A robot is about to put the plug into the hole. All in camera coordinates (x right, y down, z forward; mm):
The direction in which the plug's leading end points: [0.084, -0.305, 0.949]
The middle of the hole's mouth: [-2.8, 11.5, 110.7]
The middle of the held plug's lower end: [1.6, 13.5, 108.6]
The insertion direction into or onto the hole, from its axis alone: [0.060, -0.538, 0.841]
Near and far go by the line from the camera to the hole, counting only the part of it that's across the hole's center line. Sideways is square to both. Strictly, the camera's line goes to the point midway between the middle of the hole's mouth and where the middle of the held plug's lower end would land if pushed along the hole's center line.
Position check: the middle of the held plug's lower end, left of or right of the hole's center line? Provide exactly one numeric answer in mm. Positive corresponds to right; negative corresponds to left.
+5
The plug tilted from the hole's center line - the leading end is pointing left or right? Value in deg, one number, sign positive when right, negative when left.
+3
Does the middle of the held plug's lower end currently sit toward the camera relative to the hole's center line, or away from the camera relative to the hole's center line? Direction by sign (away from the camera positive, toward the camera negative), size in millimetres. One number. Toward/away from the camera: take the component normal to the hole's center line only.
0
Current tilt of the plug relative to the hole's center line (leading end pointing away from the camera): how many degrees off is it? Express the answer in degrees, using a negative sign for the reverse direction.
+15
